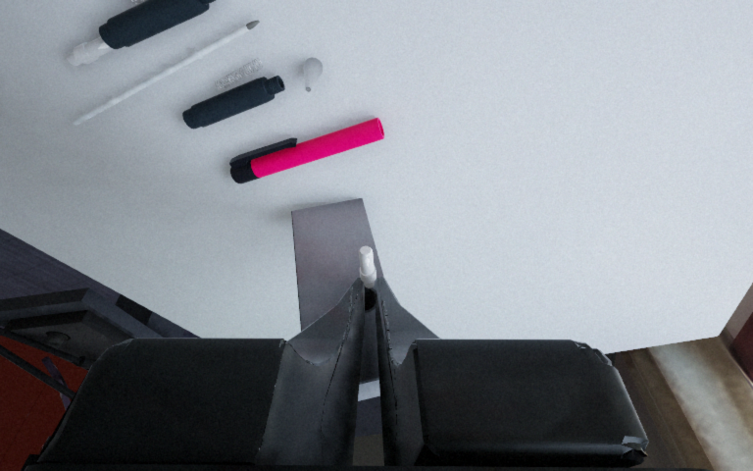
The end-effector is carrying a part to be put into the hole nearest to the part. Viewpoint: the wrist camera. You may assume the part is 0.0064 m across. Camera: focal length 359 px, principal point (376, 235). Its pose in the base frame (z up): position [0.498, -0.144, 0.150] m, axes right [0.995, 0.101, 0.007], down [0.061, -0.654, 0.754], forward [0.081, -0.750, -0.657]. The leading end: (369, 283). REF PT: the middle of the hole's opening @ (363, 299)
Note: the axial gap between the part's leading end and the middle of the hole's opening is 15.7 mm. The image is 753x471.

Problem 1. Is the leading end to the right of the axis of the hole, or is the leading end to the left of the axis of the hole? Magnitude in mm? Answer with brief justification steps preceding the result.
Leading end at (369, 283), hole at (363, 299)
Gap along the axis ≈ 15.7 mm
Pushed straight in, it lands at (371, 303)
Its miss has a component of 7.1 px to the right
Scale that way ≈ 2.26 px/mm
Offset = 7.1 / 2.26 = 3.1 mm
=> Right, 3.1 mm
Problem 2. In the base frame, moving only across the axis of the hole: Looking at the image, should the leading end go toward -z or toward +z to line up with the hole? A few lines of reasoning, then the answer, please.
Move to the right ≈ -3.2 mm, along [0.98, 0.15, -0.13]
Move further from the camera ≈ 2.7 mm, along [-0.13, -0.02, -0.99]
z: -3.2 × -0.13 + 2.7 × -0.99 = -2.3 mm
=> -z
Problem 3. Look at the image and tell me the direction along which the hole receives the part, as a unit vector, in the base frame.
[0.15, -0.99, 0.00]
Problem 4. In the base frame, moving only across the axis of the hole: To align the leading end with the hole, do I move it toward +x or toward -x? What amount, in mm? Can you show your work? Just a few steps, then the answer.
Move to the right ≈ -3.2 mm, along [0.98, 0.15, -0.13]
Move further from the camera ≈ 2.7 mm, along [-0.13, -0.02, -0.99]
x: -3.2 × 0.98 + 2.7 × -0.13 = -3.5 mm
=> -x, 3.5 mm
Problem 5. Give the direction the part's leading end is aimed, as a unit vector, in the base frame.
[0.15, -0.99, -0.01]
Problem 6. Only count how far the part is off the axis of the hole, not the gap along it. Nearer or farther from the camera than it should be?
nearer
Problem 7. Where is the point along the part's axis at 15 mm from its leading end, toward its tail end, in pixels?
(366, 261)
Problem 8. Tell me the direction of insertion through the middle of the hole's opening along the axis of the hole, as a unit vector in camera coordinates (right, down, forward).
[0.05, 0.66, 0.75]
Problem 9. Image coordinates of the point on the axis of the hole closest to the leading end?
(360, 279)
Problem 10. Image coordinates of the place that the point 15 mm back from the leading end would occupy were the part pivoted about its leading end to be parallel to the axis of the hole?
(366, 261)
